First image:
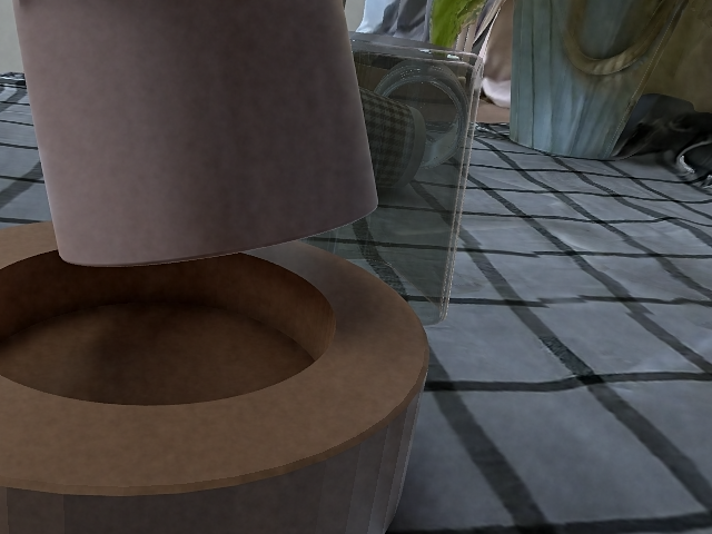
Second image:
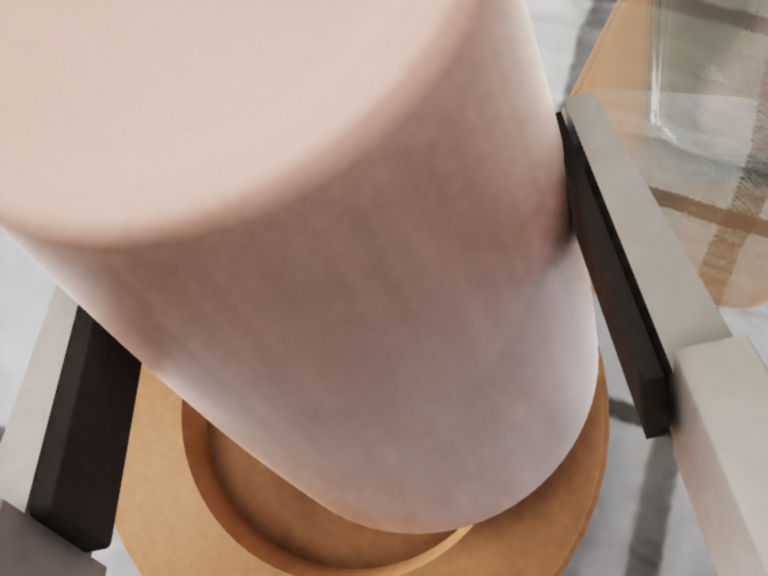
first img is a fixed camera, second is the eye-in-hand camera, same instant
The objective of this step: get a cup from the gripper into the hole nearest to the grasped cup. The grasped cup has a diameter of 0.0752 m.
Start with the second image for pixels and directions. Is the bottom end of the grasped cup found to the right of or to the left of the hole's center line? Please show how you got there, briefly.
Leading end at (419, 354), hole at (345, 407)
Gap along the axis ≈ 14.0 mm
Pushed straight in, it lands at (421, 360)
Its miss has a component of 76.4 px to the right
Scale that way ≈ 4.22 px/mm
Offset = 76.4 / 4.22 = 18.1 mm
So: Right

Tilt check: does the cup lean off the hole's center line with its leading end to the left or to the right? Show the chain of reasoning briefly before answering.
Leading end at (419, 354)
50 mm back along its center line: (355, 248)
If it were straight, that would be at (406, 323)
The difference has a component of 52.7 px to the left
At about 6.34 px/mm, that's 52.7 / 6.34 = 8.3 mm
Its rear end leans asin(8.3 / 50) = 10° that way, so its leading end points to the right
So: Right

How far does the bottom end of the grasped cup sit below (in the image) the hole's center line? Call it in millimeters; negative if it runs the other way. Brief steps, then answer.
Leading end at (419, 354), hole at (345, 407)
Gap along the axis ≈ 14.0 mm
Pushed straight in, it lands at (421, 360)
Its miss has a component of 46.2 px toward the top of the picture
Scale that way ≈ 4.26 px/mm
Offset = 46.2 / 4.26 = 10.8 mm
So: -10.8

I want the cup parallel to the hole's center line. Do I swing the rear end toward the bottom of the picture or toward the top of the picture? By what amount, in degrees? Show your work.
Leading end at (419, 354)
50 mm back along its center line: (355, 248)
If it were straight, that would be at (406, 323)
The difference has a component of 79.1 px toward the top of the picture
At about 6.25 px/mm, that's 79.1 / 6.25 = 12.7 mm
Its rear end leans asin(12.7 / 50) = 15° that way, so its leading end points toward the bottom of the picture
So: 15° down

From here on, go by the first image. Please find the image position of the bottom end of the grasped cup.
(225, 225)

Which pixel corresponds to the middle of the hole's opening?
(160, 304)

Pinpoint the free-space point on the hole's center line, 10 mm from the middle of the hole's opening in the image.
(162, 263)

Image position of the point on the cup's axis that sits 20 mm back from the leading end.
(210, 143)

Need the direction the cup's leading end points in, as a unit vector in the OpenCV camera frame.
[0.13, 0.96, 0.24]

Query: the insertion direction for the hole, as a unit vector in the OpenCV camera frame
[-0.14, 0.92, 0.37]

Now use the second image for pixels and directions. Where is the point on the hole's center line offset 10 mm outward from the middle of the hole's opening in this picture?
(339, 405)

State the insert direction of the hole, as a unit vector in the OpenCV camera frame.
[0.08, 0.18, 0.98]

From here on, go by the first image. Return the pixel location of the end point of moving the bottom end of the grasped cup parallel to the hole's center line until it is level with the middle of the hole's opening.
(221, 278)
